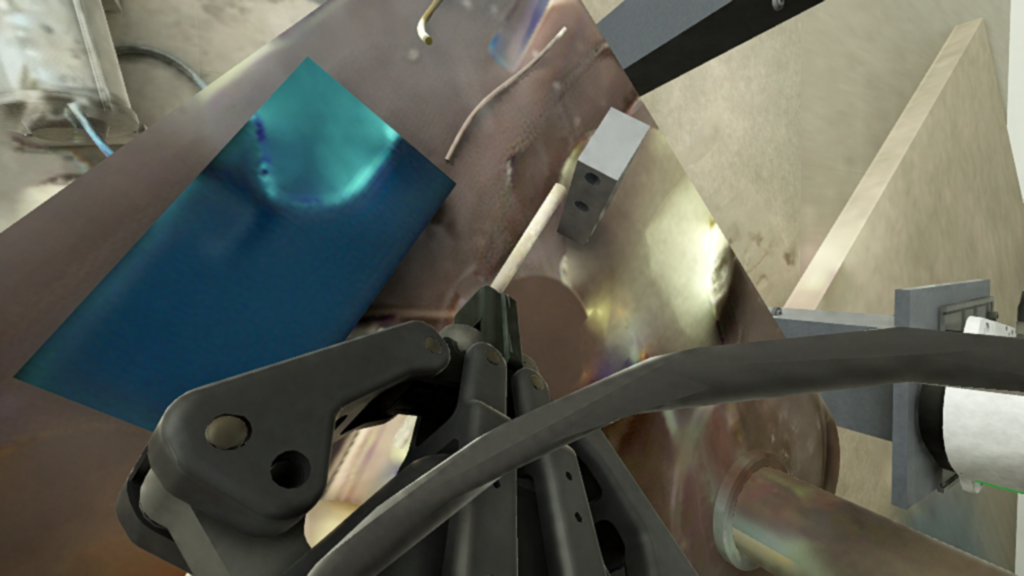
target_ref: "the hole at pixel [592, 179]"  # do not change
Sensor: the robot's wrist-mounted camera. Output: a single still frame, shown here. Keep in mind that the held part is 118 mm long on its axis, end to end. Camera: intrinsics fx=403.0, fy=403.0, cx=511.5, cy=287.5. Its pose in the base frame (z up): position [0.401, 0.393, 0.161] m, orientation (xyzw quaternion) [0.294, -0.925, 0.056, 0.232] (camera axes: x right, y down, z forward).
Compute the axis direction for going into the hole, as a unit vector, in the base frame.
[0.00, -1.00, 0.00]

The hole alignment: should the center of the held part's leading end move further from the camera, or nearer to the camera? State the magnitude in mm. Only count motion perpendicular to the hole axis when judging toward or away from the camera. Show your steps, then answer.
Leading end at (561, 187), hole at (592, 179)
Gap along the axis ≈ 14.0 mm
Pushed straight in, it lands at (578, 161)
Its miss has a component of 7.6 px nearer to the camera
Scale that way ≈ 1.39 px/mm
Offset = 7.6 / 1.39 = 5.5 mm
=> 5.5 mm further

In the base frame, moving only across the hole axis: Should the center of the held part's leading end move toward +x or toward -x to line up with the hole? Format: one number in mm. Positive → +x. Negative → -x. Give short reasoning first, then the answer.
Move to the right ≈ 8.9 mm, along [-0.91, 0.00, 0.41]
Move further from the camera ≈ 5.4 mm, along [-0.41, 0.00, -0.91]
x: 8.9 × -0.91 + 5.4 × -0.41 = -10.3 mm
=> -10.3

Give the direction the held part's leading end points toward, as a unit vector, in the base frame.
[0.07, -0.98, 0.16]

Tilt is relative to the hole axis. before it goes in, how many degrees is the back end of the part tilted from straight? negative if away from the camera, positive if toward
-10°

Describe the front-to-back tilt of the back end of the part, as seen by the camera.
Leaning away from the camera

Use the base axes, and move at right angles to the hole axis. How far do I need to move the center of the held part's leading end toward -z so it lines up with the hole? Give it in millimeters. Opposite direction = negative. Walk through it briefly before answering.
Move to the right ≈ 8.9 mm, along [-0.91, 0.00, 0.41]
Move further from the camera ≈ 5.4 mm, along [-0.41, 0.00, -0.91]
z: 8.9 × 0.41 + 5.4 × -0.91 = -1.3 mm
=> 1.3
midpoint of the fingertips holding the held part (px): (485, 307)
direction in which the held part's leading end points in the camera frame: [0.53, -0.84, 0.07]
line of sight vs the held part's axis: 71 degrees
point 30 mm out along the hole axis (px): (557, 235)
